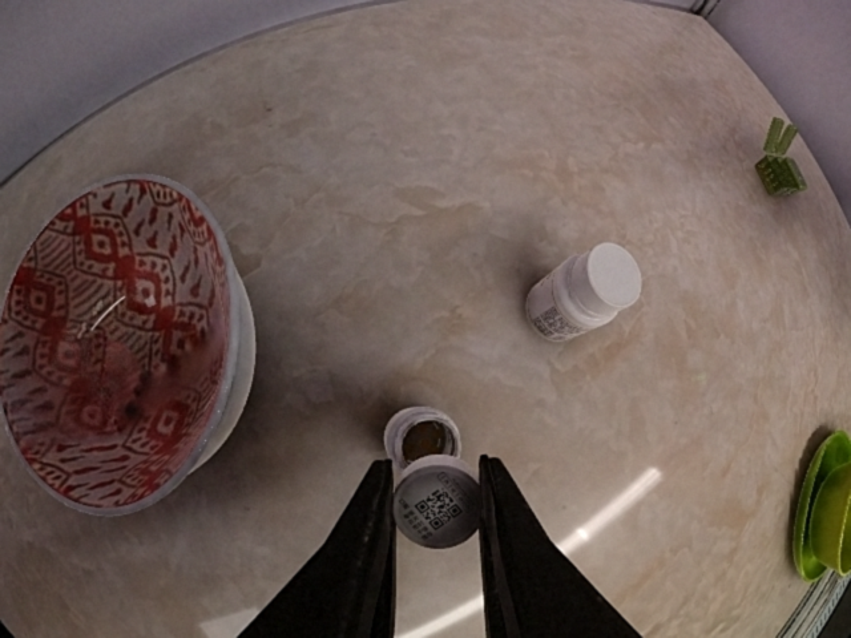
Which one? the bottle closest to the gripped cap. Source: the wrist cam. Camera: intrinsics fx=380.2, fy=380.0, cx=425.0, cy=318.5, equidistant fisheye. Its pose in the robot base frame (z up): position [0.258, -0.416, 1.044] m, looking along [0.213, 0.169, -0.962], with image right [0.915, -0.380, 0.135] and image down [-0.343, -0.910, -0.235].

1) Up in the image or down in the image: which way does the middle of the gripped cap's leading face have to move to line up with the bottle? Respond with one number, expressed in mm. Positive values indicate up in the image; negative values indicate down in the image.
12.8
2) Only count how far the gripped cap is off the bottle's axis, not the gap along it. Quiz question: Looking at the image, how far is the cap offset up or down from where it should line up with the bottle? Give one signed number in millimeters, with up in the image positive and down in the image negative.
-12.8 mm
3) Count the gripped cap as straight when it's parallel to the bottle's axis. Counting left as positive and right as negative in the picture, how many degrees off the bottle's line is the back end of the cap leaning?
10°
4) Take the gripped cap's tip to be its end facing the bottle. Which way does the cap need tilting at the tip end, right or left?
Left
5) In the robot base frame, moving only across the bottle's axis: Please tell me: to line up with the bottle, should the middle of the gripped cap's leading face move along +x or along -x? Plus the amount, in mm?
5.2 mm +x
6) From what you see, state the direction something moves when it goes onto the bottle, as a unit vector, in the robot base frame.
[0.00, 0.00, -1.00]
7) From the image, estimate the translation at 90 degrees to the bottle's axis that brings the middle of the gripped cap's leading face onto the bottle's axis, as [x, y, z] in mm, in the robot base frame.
[5.2, 11.7, 0.0]
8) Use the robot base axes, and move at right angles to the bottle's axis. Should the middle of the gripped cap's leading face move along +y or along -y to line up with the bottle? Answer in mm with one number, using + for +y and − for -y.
11.7
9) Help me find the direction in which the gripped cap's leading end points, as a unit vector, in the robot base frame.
[0.20, 0.01, -0.98]
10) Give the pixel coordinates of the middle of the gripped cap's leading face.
[439, 496]
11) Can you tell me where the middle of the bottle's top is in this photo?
[430, 448]
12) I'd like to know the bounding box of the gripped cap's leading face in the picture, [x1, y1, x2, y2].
[395, 454, 483, 535]
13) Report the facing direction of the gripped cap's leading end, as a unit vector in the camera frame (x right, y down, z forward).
[0.05, 0.15, 0.99]
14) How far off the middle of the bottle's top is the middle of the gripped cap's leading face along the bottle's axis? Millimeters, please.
Hard to tell when looking along the axis: probably 11 to 26 mm. A side view would help.
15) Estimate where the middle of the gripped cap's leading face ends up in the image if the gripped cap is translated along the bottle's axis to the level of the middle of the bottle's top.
[429, 484]
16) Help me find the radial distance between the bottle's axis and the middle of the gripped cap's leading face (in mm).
12.8
